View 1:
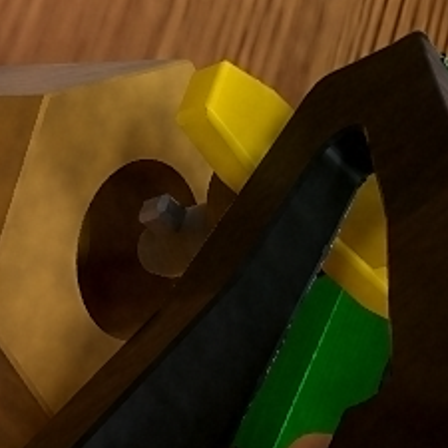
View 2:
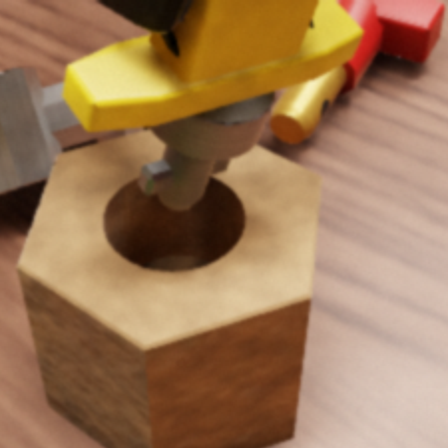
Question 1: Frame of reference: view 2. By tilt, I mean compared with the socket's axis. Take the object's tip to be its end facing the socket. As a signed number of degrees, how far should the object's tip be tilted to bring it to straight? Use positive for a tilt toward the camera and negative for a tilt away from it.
+5°

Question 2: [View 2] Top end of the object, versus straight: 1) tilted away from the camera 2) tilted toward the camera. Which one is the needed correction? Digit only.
1

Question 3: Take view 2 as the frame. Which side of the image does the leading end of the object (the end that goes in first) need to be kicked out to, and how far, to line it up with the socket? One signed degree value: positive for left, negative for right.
-14°

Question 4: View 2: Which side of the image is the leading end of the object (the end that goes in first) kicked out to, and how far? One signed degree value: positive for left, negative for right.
14°

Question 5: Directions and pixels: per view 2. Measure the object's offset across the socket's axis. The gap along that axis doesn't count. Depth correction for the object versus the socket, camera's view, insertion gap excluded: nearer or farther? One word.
nearer
